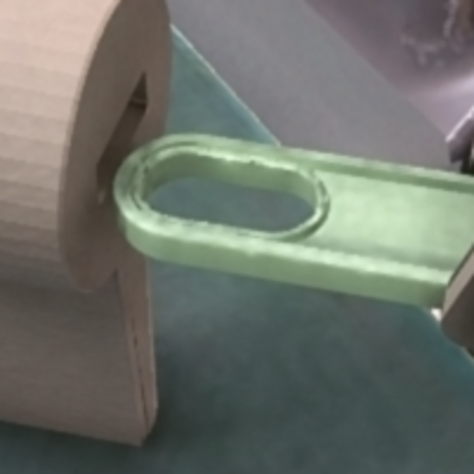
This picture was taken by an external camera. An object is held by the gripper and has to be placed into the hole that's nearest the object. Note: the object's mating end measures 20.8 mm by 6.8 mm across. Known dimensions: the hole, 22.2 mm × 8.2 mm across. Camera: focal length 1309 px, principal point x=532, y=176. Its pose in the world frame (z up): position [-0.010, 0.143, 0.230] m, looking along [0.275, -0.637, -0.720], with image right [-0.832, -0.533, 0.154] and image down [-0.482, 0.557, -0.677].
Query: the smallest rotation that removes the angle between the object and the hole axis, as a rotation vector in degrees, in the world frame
[1, -2, 0]

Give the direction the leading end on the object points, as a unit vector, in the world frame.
[0.90, 0.44, -0.03]

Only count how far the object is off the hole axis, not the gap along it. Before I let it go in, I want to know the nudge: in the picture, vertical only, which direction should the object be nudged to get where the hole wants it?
Up

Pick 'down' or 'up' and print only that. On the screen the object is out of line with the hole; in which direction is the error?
down

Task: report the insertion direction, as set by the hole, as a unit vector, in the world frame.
[0.90, 0.44, 0.00]

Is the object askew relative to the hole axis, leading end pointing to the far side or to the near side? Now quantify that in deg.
far side, 1.2 degrees

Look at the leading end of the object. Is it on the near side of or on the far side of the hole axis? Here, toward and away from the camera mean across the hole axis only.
near side

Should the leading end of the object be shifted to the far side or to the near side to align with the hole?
far side

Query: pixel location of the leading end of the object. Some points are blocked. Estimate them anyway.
x=118, y=185

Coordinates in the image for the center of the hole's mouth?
x=123, y=135

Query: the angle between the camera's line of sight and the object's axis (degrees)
73.3 degrees

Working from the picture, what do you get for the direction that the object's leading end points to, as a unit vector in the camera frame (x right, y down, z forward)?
[-0.99, -0.17, -0.01]

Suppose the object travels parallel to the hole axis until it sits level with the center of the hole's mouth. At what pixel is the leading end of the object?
x=97, y=181
